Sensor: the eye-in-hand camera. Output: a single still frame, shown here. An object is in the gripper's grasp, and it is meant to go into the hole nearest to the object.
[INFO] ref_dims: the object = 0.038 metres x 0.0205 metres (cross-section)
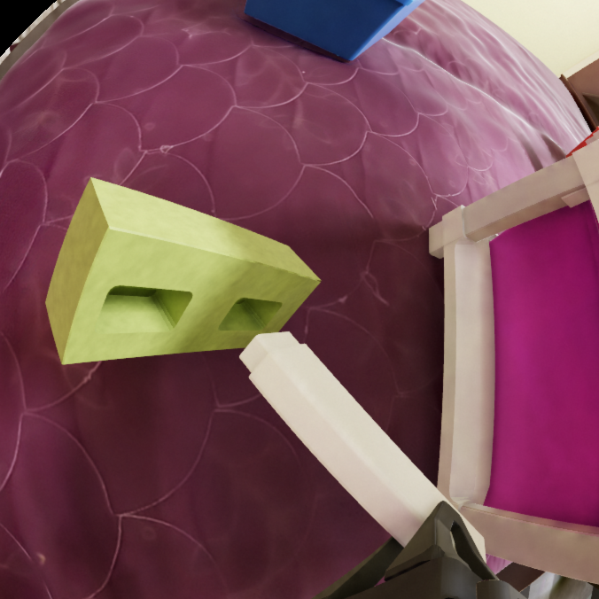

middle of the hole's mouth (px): (252, 315)
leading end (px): (265, 343)
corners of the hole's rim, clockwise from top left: (239, 297), (284, 302), (262, 330), (215, 330)
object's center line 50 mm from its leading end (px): (329, 418)
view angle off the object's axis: 72 degrees
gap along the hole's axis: 18 mm
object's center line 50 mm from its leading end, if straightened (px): (327, 419)
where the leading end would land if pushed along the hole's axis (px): (246, 319)
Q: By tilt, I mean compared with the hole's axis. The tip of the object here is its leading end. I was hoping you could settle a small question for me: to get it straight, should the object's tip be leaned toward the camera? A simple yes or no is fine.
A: No
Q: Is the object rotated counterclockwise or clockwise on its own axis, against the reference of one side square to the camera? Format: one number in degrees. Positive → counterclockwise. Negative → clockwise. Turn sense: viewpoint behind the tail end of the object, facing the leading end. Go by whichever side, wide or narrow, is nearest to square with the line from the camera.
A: 27
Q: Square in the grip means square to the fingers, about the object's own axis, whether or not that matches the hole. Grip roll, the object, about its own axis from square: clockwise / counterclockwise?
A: clockwise
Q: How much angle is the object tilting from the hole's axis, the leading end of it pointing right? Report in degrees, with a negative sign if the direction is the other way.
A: -1
